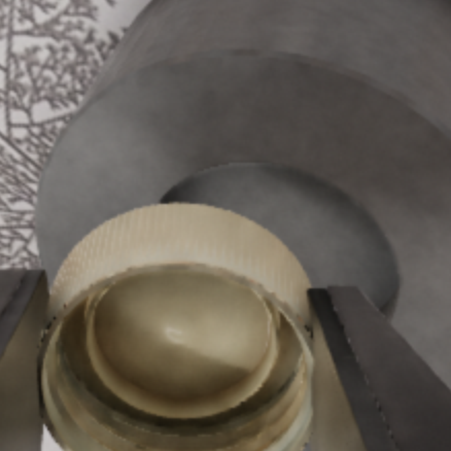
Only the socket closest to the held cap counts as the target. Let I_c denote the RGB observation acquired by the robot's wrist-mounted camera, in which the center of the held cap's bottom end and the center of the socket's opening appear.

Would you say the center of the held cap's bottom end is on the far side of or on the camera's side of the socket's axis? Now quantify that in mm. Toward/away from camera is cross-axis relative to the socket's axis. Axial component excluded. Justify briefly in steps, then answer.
Leading end at (182, 318), socket at (267, 272)
Gap along the axis ≈ 19.4 mm
Pushed straight in, it lands at (223, 221)
Its miss has a component of 31.0 px towards the camera
Scale that way ≈ 6.28 px/mm
Offset = 31.0 / 6.28 = 4.9 mm
Answer: 4.9 mm to the camera's side
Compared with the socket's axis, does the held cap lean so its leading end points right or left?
left
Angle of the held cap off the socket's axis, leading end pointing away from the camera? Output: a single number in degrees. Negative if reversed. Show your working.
Leading end at (182, 318)
10 mm back along its center line: (179, 370)
If it were straight, that would be at (157, 376)
The difference has a component of 12.0 px towards the camera
At about 6.75 px/mm, that's 12.0 / 6.75 = 1.8 mm
Its tail end leans asin(1.8 / 10) = 10° that way, so its leading end points away from the camera
Answer: 10
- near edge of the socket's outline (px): (308, 173)
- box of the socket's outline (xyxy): [142, 162, 398, 373]
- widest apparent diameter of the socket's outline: 262 px
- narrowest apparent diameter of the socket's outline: 202 px
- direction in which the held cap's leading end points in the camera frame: [0.07, -0.45, 0.89]
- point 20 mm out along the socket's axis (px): (230, 376)
